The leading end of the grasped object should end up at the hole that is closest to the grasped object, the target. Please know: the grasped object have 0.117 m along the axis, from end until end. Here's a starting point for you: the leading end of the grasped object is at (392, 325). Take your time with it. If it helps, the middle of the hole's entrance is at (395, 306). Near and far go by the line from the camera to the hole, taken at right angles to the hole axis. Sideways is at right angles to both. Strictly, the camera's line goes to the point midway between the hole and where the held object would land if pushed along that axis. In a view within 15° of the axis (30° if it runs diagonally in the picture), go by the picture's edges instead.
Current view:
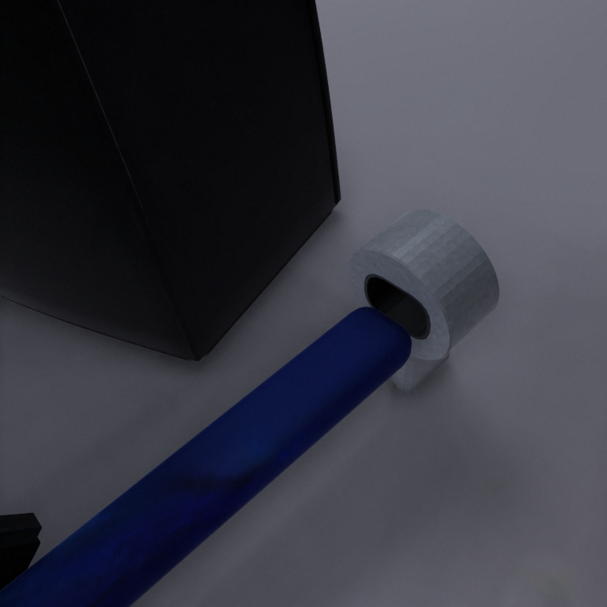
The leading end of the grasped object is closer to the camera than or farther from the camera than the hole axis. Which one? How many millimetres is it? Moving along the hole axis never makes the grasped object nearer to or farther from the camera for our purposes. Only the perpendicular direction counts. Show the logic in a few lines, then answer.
Leading end at (392, 325), hole at (395, 306)
Gap along the axis ≈ 1.3 mm
Pushed straight in, it lands at (396, 322)
Its miss has a component of 10.6 px farther from the camera
Scale that way ≈ 1.88 px/mm
Offset = 10.6 / 1.88 = 5.6 mm
=> 5.6 mm farther

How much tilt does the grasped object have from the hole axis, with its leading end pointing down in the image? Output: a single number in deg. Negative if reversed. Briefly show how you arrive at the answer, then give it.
Leading end at (392, 325)
50 mm back along its center line: (237, 455)
If it were straight, that would be at (239, 458)
The difference has a component of 3.4 px up in the image
At about 4.56 px/mm, that's 3.4 / 4.56 = 0.7 mm
Its back end leans asin(0.7 / 50) = 1° that way, so its leading end points down in the image
=> +1

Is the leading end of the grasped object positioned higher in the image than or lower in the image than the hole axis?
Lower
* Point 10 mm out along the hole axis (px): (367, 330)
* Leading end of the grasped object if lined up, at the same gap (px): (392, 309)
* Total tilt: 1 degree
